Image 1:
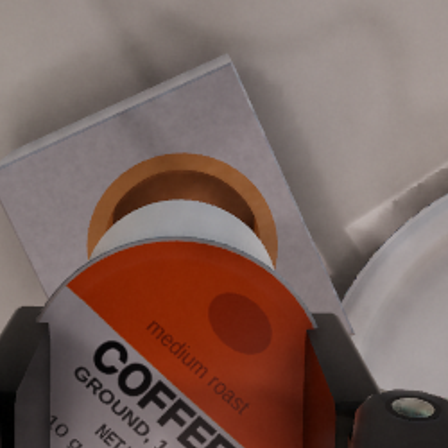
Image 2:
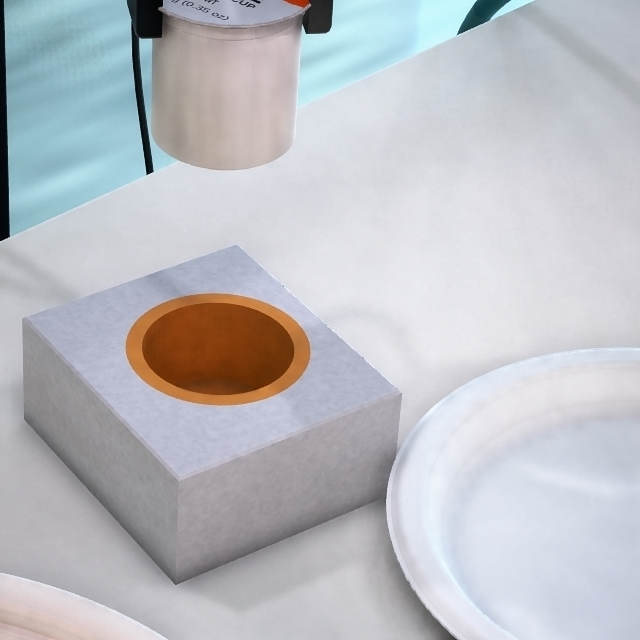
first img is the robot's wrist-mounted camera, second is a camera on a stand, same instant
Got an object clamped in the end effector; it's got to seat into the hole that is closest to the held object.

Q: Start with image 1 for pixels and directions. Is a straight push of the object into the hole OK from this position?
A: Not yet. Move the object 0.0086 m toward the bottom of the picture. Then guide it straight in.
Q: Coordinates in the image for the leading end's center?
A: (180, 294)
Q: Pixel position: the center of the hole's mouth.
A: (182, 247)
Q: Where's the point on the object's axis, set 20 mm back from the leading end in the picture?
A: (178, 329)
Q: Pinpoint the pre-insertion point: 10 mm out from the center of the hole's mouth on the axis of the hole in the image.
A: (181, 257)
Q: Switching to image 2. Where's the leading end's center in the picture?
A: (223, 134)
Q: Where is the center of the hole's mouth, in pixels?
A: (218, 347)
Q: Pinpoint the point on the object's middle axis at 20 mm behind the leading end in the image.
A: (225, 68)
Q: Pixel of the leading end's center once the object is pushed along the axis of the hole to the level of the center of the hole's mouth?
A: (215, 329)
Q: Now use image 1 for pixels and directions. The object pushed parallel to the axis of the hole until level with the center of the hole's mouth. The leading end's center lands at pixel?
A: (183, 216)
